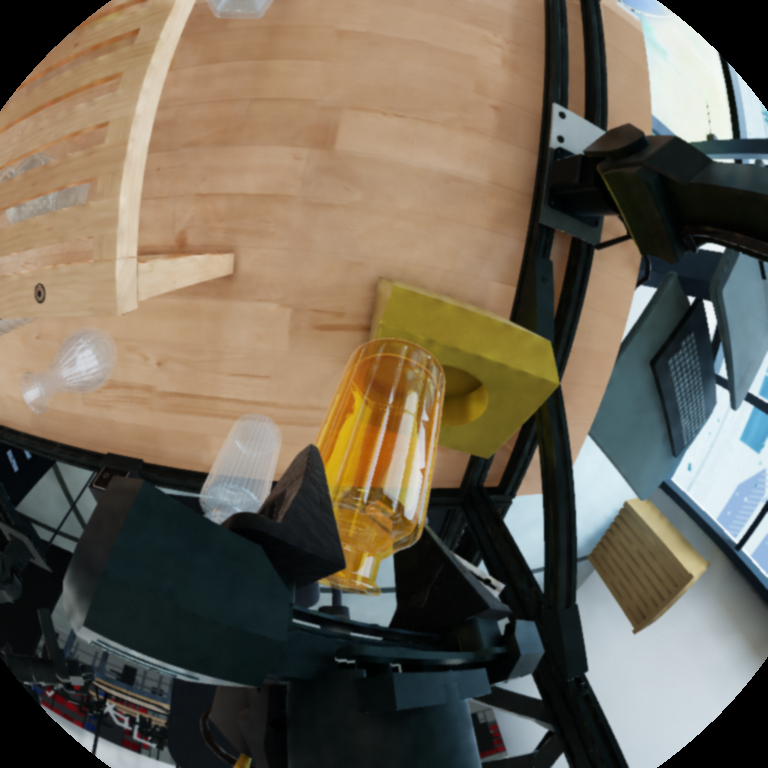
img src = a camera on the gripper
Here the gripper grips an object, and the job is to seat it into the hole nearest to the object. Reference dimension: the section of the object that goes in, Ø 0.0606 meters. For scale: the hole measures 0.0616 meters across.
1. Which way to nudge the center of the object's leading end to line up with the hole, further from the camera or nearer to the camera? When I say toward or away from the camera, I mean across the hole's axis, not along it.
further
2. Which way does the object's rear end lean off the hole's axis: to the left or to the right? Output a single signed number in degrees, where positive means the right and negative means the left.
0
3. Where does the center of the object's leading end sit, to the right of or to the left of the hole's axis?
left
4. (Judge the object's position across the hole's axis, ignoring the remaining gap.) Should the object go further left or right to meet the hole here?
right
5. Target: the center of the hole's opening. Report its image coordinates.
[440, 398]
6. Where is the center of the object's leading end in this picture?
[396, 373]
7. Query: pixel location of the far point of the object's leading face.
[393, 403]
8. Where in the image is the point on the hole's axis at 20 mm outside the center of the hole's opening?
[437, 423]
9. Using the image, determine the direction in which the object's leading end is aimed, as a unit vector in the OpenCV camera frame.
[0.22, -0.73, 0.65]
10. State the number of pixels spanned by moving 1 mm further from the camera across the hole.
1.0
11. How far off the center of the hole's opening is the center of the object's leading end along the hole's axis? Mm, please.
0.8 mm
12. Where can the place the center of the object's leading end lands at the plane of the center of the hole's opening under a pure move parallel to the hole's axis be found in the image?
[396, 373]
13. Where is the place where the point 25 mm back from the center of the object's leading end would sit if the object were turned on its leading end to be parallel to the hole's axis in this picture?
[388, 405]
